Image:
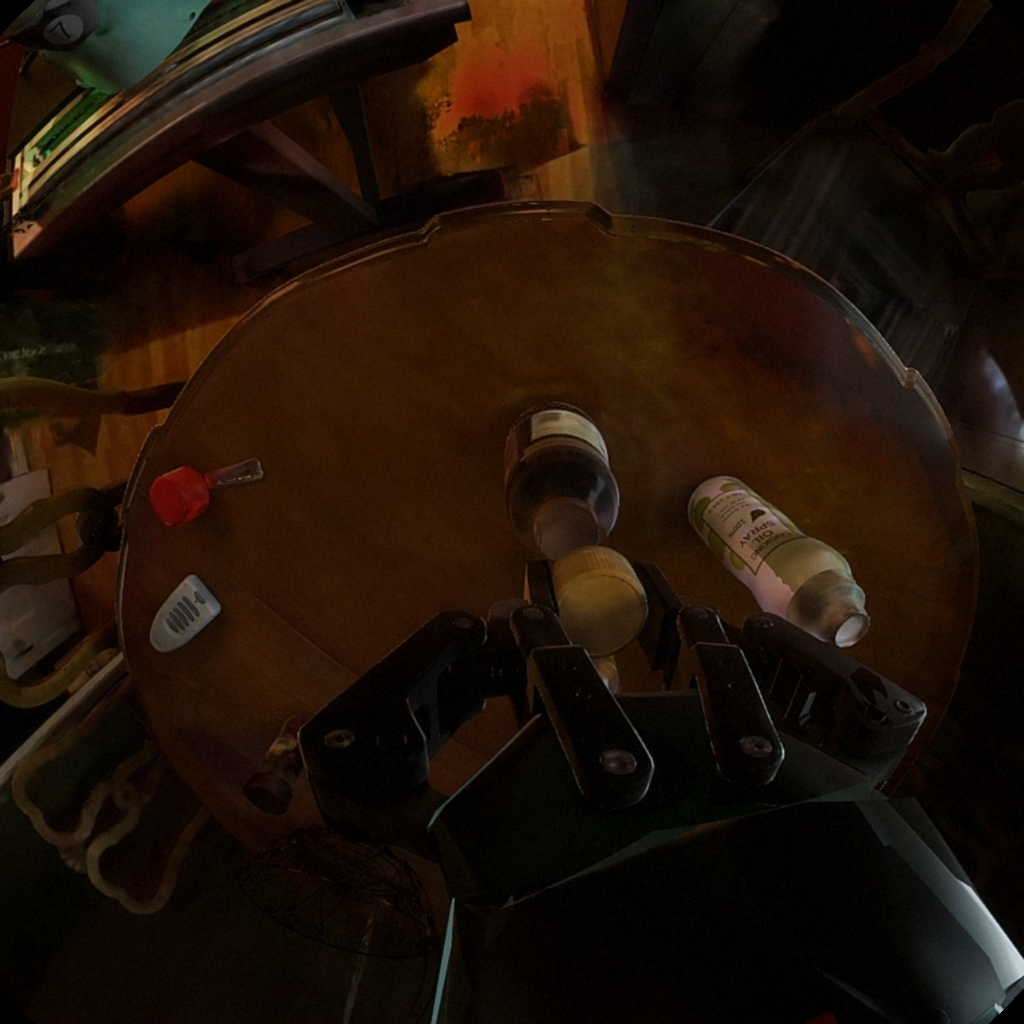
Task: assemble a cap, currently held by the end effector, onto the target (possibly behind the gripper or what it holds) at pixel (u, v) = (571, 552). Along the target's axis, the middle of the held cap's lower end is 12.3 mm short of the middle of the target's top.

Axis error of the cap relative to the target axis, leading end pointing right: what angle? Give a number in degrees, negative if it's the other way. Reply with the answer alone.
-3
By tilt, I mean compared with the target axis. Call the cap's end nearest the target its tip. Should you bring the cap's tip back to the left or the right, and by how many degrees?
The right, 3°
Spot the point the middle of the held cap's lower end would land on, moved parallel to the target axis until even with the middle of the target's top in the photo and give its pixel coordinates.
[586, 575]
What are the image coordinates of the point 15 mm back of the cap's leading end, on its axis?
[597, 610]
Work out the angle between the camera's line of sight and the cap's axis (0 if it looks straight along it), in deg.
27
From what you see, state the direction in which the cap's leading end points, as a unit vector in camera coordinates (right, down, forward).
[0.00, -0.27, 0.96]
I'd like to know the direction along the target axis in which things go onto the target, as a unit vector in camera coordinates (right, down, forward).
[0.05, -0.32, 0.95]
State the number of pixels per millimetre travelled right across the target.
2.7
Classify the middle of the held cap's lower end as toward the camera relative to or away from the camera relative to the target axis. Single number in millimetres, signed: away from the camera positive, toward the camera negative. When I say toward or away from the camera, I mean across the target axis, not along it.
10.4
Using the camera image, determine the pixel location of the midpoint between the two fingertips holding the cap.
[587, 584]
